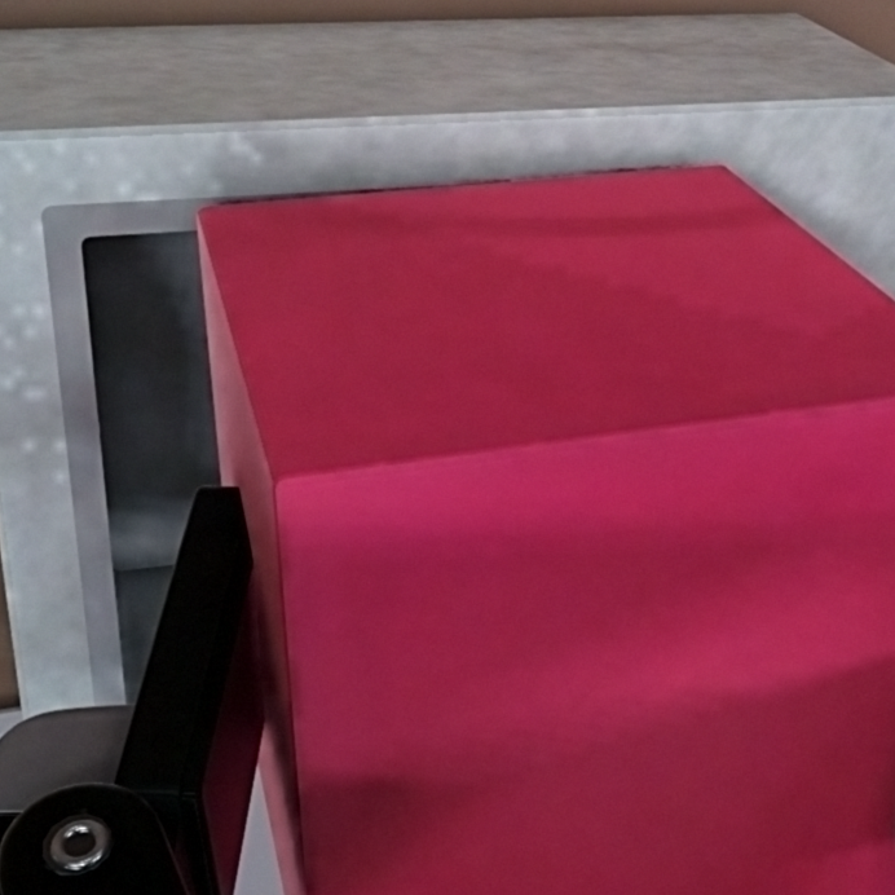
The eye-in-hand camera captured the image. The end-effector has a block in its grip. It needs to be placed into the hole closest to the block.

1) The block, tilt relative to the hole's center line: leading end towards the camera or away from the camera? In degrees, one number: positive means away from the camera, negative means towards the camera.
0
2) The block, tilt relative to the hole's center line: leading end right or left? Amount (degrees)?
0°
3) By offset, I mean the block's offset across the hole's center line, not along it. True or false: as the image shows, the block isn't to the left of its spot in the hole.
True
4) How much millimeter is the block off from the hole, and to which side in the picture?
13.1 mm to the right
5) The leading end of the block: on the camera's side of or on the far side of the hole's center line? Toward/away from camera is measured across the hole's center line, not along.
Camera's side
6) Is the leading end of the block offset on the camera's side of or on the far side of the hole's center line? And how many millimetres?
Camera's side, 1.6 mm
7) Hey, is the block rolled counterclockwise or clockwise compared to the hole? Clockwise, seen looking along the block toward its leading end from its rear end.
Counterclockwise
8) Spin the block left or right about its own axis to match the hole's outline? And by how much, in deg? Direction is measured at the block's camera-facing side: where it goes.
Right, 2°
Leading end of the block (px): (475, 424)
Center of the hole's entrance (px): (377, 467)
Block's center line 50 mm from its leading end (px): (606, 661)
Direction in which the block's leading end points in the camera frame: [-0.30, -0.43, 0.85]
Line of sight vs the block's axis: 31°
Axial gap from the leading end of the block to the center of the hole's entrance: 3.6 mm
